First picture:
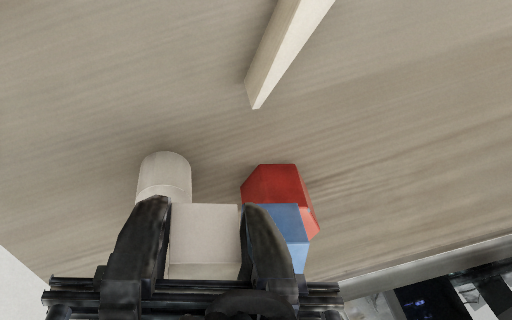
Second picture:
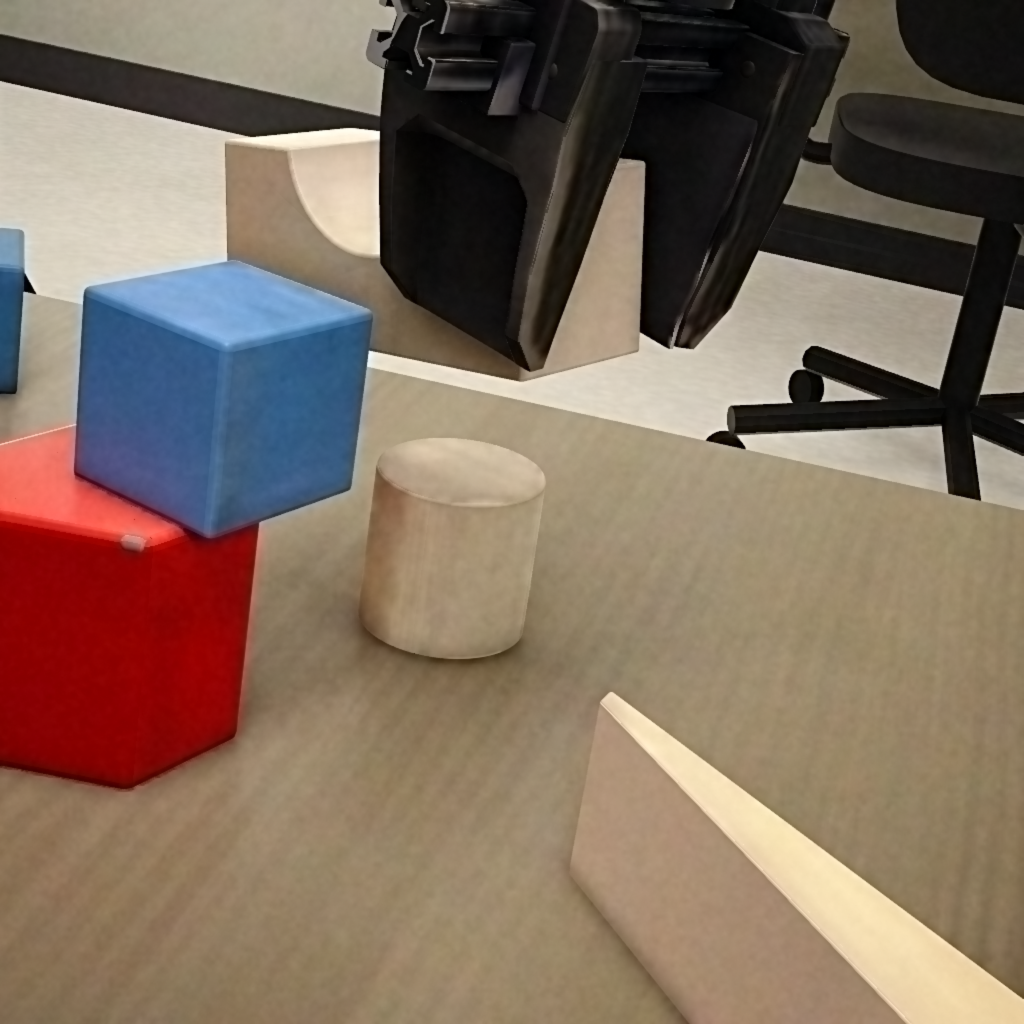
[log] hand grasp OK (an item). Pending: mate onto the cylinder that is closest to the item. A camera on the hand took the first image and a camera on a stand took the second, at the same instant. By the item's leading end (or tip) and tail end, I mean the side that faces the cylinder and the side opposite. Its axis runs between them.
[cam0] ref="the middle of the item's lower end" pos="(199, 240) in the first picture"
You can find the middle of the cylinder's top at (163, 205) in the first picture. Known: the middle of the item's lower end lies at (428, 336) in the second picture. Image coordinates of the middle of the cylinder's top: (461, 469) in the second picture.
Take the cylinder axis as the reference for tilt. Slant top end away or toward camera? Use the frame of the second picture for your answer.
toward
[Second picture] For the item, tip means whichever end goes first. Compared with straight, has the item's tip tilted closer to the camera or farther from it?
Closer to the camera.
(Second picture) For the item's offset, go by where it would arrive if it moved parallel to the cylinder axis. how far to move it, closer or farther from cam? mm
farther, 16 mm
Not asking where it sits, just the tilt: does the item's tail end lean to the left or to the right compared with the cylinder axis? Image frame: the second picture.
Left
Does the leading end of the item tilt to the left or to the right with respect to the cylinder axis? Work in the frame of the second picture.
Right
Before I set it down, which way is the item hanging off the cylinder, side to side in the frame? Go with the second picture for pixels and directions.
Left
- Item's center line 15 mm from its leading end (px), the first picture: (199, 268)
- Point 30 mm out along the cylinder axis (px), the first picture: (160, 248)
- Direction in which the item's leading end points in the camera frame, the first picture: [-0.10, -0.74, 0.67]
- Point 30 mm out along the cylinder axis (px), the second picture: (486, 303)
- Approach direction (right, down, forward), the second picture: [-0.15, 0.91, 0.39]
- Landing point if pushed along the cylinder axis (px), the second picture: (405, 498)
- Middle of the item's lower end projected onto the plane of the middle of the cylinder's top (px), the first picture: (198, 201)
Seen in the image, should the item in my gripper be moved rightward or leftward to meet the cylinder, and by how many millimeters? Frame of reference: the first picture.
Leftward, 18 mm
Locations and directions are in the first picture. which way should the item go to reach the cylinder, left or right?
left
